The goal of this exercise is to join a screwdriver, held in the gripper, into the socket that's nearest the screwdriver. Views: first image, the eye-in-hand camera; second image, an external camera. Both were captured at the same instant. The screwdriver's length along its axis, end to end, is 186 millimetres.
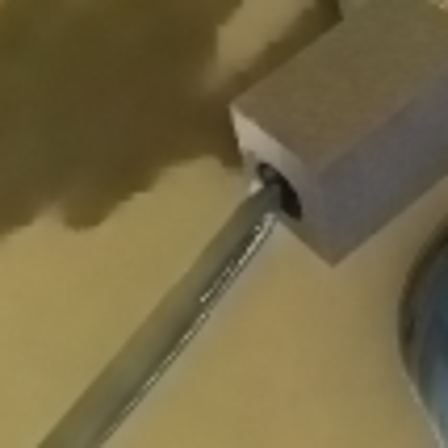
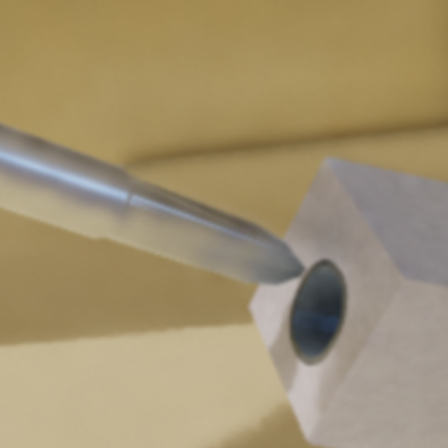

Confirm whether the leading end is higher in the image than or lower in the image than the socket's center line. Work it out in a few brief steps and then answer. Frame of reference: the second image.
Leading end at (301, 270), socket at (316, 312)
Gap along the axis ≈ 1.3 mm
Pushed straight in, it lands at (314, 273)
Its miss has a component of 37.6 px up in the image
Scale that way ≈ 10.6 px/mm
Offset = 37.6 / 10.6 = 3.5 mm
Answer: Higher
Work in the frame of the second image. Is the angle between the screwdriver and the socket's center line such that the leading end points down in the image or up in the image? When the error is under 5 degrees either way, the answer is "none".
Down
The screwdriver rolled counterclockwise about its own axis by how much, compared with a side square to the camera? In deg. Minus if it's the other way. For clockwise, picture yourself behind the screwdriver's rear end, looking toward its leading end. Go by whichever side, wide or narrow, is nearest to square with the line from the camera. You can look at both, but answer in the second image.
-23
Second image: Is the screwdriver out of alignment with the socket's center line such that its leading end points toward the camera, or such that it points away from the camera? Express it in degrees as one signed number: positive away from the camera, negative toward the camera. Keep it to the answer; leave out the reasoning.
12
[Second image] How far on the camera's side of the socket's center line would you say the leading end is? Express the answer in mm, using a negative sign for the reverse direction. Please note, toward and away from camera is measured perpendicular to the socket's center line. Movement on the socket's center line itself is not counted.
-2.0
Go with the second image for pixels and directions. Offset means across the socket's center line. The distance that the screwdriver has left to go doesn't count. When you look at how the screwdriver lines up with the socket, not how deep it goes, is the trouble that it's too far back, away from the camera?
Yes
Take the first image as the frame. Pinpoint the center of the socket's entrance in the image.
(279, 191)
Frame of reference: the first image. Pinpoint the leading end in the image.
(279, 187)
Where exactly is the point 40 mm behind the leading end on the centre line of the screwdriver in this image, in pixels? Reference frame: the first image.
(106, 402)
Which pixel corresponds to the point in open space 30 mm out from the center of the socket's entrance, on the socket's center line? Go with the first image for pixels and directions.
(122, 309)
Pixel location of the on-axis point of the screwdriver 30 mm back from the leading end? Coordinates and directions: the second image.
(26, 174)
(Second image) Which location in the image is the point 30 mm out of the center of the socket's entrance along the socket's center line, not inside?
(6, 248)
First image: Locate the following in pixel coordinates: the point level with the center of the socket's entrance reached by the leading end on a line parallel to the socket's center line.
(285, 182)
